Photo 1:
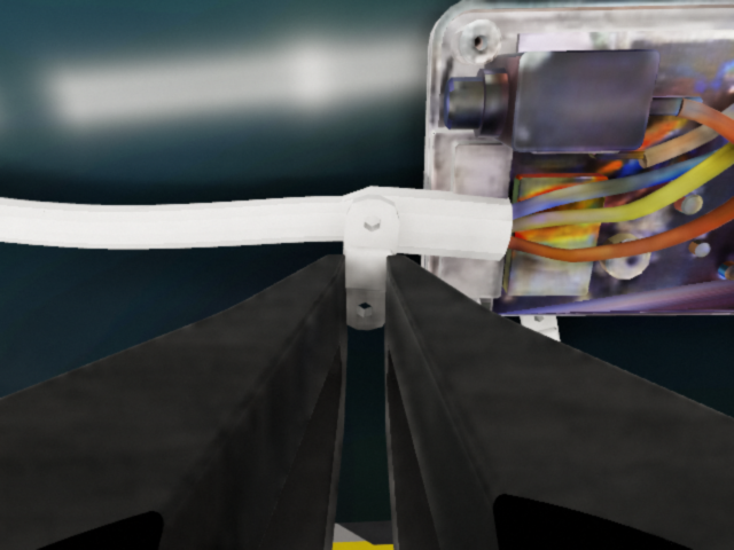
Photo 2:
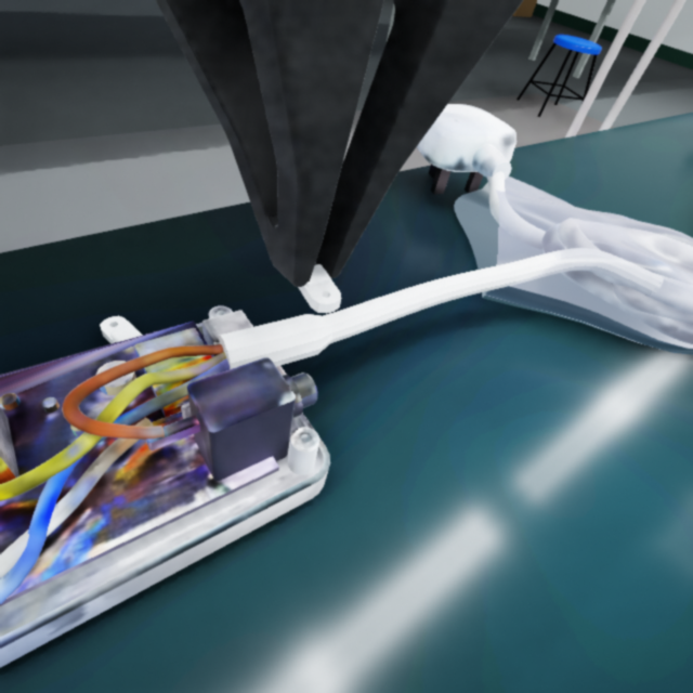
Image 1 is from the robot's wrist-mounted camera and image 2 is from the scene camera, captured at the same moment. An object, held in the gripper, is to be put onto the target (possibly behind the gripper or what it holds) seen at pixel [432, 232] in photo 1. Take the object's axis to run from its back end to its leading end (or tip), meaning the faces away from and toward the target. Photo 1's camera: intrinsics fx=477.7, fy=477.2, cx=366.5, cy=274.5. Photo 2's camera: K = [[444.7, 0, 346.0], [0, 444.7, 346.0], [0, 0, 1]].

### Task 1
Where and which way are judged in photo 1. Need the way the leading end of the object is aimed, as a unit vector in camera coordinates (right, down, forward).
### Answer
[0.02, -0.38, 0.93]

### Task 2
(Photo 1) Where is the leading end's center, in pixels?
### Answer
(368,261)

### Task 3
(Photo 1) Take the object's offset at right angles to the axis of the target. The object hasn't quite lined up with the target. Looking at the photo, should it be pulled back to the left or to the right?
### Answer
It should be pulled back to the right.

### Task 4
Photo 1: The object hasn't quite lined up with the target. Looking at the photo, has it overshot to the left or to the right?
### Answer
It has overshot to the left.

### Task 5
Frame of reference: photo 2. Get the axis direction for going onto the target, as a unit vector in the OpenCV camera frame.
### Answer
[-0.16, 0.69, 0.71]

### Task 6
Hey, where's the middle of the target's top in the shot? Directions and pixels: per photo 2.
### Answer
(275,328)

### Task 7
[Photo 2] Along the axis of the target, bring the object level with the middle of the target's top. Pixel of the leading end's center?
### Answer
(308,314)

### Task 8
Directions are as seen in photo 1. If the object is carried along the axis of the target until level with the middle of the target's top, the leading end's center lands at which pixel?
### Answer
(369,239)

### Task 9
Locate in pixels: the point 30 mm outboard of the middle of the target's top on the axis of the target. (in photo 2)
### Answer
(281,229)

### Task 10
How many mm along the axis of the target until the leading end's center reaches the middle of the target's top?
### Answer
10.2 mm

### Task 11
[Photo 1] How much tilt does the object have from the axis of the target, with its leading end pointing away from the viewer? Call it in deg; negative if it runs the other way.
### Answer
1

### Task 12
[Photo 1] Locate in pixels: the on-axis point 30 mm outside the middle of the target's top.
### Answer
(460,314)

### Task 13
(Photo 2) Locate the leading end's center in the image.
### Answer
(312,285)

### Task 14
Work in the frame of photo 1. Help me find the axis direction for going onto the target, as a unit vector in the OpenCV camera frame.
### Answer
[0.02, -0.40, 0.92]
